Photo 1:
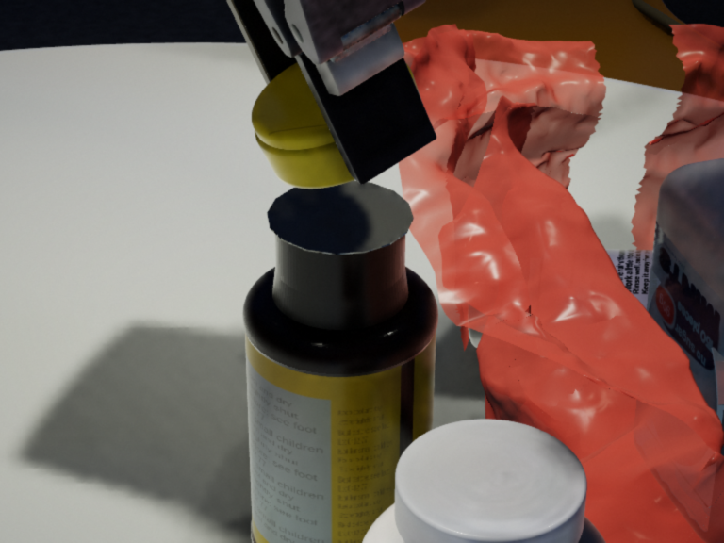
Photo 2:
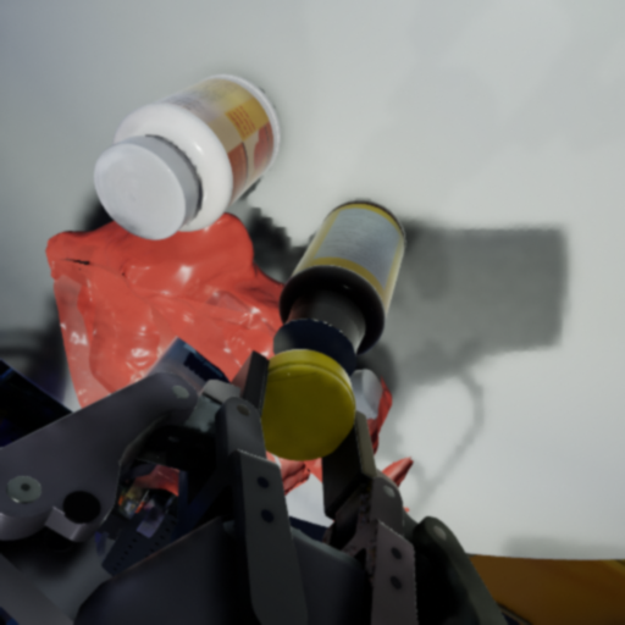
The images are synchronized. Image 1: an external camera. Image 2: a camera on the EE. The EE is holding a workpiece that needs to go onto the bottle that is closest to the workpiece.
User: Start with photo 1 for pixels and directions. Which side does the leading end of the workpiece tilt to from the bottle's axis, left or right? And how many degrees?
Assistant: Right, 21°
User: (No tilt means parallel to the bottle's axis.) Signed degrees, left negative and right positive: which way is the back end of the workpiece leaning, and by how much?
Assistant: -21°
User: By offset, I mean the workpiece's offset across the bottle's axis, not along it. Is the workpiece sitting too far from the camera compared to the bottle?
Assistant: Yes
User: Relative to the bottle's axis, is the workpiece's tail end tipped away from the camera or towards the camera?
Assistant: Towards
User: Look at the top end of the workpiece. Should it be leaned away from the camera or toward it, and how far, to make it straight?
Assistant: Away from the camera, 4 degrees
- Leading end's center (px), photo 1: (348, 137)
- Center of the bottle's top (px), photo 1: (340, 215)
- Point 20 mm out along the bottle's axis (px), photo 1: (339, 143)
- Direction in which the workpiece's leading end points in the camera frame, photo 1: [0.35, 0.76, 0.55]
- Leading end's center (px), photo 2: (300, 395)
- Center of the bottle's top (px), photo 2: (313, 354)
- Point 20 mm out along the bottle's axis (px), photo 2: (299, 388)
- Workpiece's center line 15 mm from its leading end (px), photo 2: (300, 418)
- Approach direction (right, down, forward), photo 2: [0.27, -0.57, 0.78]
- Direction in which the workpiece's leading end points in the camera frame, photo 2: [0.00, -0.37, 0.93]
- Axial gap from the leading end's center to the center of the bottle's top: 0.020 m
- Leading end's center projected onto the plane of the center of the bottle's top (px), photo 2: (314, 362)
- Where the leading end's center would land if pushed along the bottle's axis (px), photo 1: (348, 207)
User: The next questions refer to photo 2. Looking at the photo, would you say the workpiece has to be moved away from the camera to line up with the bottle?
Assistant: No
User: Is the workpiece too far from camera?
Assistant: Yes
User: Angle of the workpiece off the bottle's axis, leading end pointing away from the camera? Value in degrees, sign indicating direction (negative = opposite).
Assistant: 19
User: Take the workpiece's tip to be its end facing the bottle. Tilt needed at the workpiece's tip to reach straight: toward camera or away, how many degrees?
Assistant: Toward, 19°
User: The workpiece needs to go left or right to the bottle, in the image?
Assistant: Left
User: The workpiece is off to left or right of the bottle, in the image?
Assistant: Right
